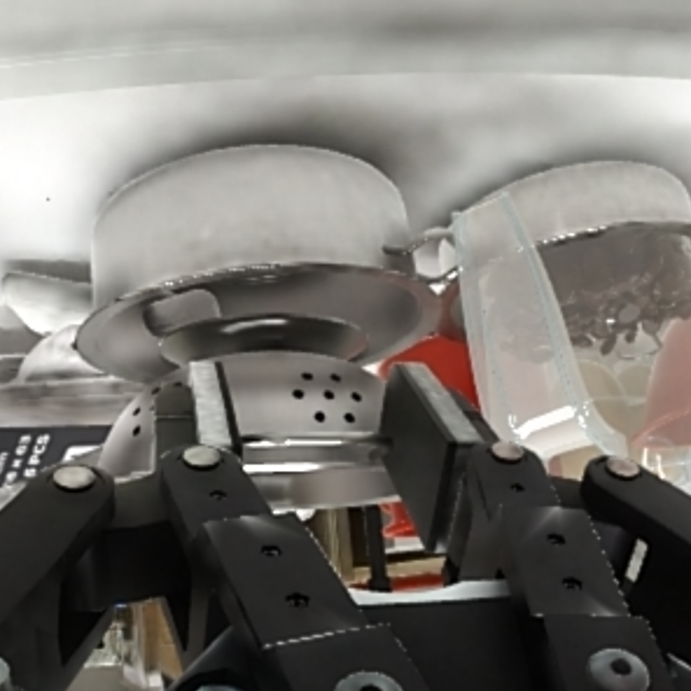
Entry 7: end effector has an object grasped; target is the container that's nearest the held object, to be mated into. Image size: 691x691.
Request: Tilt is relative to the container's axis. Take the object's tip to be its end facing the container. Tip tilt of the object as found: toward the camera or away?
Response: As found, the tip is tilted 2° toward the camera.
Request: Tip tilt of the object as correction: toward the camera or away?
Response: As correction, the tip should be tilted 2° away from the camera.
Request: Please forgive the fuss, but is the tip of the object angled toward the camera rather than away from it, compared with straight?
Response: Yes
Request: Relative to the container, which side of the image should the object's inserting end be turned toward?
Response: Left
